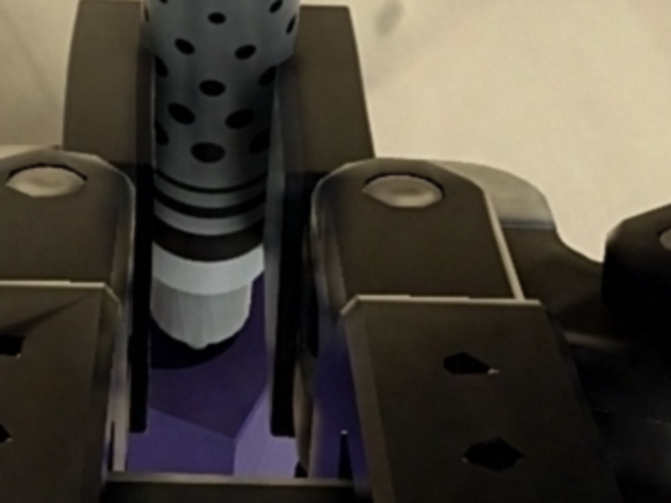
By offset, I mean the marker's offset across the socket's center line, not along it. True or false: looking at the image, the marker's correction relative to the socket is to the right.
False

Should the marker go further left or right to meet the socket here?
left

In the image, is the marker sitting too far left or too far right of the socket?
Right

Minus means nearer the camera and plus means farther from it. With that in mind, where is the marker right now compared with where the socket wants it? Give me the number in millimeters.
-6 mm

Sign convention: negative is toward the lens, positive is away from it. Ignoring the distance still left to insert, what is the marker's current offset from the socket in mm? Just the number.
-6

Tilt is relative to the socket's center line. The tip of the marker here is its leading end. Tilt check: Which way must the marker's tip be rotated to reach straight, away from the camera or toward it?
The tip must be rotated 10.5° toward the camera.

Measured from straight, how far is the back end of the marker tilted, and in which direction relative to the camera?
10.5°, toward the camera
